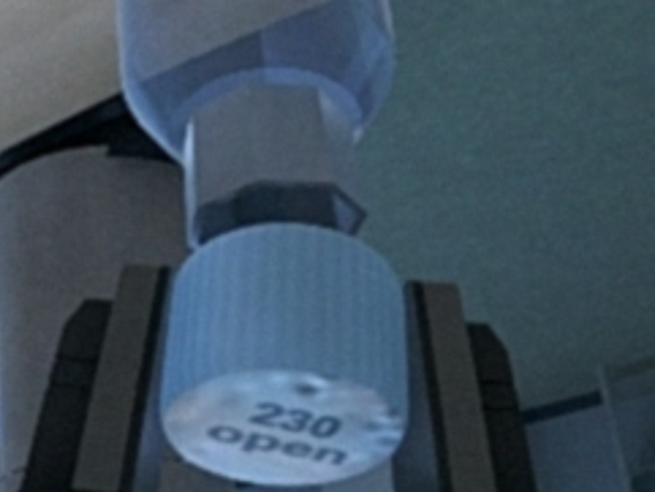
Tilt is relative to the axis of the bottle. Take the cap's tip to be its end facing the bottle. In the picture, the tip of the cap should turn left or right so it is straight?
left
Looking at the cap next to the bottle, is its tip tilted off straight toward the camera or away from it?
Its tip is tilted off away from the camera.
